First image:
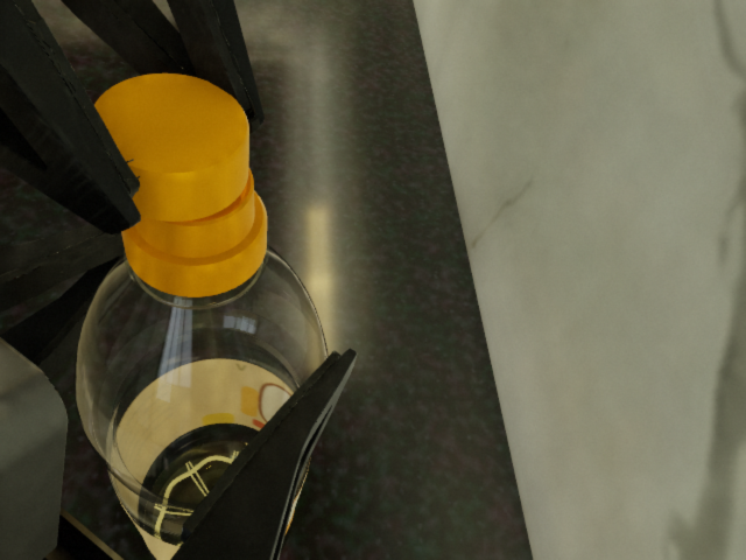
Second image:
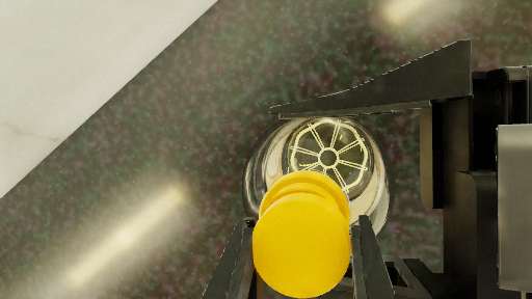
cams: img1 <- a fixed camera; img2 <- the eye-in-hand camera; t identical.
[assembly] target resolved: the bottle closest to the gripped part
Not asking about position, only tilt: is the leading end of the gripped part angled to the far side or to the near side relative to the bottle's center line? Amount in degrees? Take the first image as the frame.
far side, 1 degree
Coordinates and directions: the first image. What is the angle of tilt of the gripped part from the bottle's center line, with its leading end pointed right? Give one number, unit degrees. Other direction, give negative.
-1
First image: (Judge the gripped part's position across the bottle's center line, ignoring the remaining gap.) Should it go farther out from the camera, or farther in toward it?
Farther in toward the camera, 1.7 mm.
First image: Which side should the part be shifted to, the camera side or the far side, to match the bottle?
The camera side, 1.7 mm.
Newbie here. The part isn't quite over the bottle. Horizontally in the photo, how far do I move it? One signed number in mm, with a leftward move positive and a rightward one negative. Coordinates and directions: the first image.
-3.0 mm
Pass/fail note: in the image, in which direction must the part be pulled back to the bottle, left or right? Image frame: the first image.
Right
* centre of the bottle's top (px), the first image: [192, 179]
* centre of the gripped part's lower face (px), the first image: [176, 167]
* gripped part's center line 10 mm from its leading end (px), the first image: [172, 129]
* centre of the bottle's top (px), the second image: [300, 227]
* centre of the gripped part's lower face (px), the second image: [303, 238]
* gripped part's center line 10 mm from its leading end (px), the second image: [300, 247]
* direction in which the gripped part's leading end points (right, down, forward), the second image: [0.18, -0.04, 0.98]
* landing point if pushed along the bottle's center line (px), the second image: [303, 237]
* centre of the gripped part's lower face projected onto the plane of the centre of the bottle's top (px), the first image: [176, 173]
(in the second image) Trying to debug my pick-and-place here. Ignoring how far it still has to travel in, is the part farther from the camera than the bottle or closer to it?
Farther
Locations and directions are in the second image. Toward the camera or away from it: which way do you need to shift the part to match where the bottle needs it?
Toward
